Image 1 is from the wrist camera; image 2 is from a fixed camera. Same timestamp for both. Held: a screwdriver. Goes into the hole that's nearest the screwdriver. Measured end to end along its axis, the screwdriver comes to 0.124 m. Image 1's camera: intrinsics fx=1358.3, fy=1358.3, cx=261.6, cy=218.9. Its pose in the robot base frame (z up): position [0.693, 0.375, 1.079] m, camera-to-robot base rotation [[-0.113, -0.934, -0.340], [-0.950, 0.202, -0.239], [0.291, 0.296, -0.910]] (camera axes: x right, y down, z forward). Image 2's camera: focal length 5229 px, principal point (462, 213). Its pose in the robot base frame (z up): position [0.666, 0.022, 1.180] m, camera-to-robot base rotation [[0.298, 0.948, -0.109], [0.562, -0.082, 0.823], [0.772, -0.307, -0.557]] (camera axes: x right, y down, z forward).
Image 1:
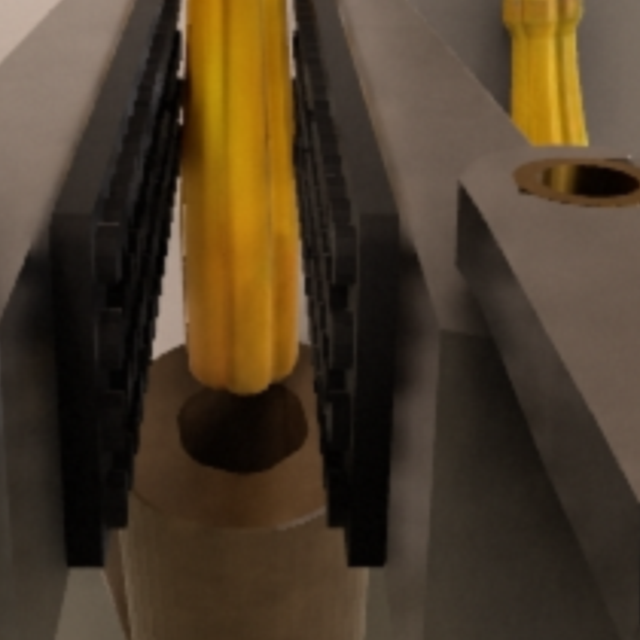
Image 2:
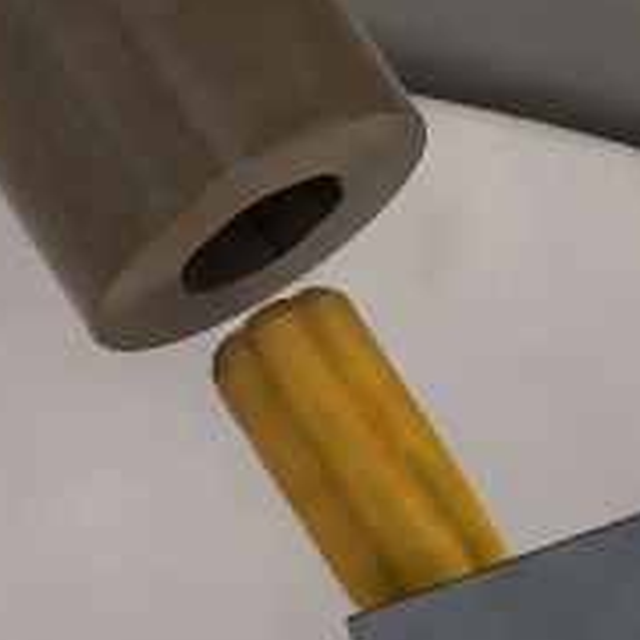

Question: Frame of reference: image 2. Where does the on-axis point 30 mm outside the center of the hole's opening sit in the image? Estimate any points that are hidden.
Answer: (472, 549)

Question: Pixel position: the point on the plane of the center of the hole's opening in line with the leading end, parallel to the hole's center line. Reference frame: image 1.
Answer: (242, 400)

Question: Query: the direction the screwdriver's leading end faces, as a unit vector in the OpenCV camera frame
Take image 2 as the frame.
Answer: [-0.53, -0.80, 0.29]

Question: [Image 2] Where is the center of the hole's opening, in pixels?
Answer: (262, 234)

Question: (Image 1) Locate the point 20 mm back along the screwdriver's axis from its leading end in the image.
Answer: (239, 227)

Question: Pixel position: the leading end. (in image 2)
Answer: (267, 321)

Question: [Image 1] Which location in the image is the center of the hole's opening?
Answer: (242, 423)

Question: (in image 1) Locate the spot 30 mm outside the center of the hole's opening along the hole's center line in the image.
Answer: (237, 218)

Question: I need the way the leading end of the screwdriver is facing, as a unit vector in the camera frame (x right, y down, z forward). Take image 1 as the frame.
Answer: [0.00, 0.79, 0.62]

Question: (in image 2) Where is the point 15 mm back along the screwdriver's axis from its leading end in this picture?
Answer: (369, 480)

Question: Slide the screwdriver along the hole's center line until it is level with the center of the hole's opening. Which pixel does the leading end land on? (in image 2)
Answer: (227, 261)

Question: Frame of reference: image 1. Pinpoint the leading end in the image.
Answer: (241, 365)

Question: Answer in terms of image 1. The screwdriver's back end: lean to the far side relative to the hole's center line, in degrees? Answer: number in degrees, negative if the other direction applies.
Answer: 1
